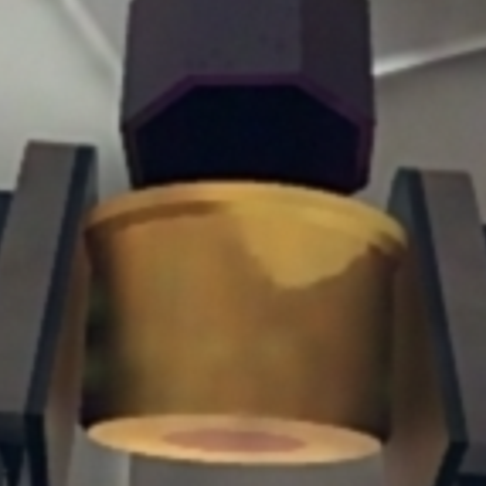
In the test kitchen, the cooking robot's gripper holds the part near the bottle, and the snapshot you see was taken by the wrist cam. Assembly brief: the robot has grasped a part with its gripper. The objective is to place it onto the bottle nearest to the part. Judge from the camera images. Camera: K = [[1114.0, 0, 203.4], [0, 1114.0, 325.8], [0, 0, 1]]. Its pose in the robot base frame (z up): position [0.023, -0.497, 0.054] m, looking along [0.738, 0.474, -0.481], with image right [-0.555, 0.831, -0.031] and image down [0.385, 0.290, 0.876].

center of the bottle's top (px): (248, 157)
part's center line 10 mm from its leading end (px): (238, 341)
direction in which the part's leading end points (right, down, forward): [0.05, -0.97, 0.25]
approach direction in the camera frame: [0.03, -0.88, 0.48]
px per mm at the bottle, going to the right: 10.1
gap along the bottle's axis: 6 mm
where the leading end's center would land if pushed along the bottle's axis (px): (243, 192)

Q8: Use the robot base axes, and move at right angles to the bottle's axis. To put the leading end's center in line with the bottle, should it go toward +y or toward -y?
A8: -y

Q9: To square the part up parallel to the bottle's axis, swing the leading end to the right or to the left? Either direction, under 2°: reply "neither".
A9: neither

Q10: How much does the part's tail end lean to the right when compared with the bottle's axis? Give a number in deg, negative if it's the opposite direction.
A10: -1

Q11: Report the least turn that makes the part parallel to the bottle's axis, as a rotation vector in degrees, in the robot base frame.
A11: [7, -12, 0]

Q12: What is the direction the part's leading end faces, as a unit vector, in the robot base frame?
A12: [-0.21, -0.12, -0.97]

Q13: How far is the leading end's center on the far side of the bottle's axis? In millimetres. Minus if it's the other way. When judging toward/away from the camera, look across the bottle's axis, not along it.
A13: 6

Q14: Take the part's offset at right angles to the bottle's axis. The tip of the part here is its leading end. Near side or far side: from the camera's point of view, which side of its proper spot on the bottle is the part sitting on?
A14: Far side

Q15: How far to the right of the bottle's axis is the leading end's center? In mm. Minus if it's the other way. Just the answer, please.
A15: 0

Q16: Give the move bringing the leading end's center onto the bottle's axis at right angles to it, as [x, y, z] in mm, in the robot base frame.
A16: [-5.1, -3.1, 0.0]

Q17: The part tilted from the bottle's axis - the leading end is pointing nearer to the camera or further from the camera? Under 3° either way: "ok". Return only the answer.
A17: nearer
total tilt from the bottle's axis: 14°
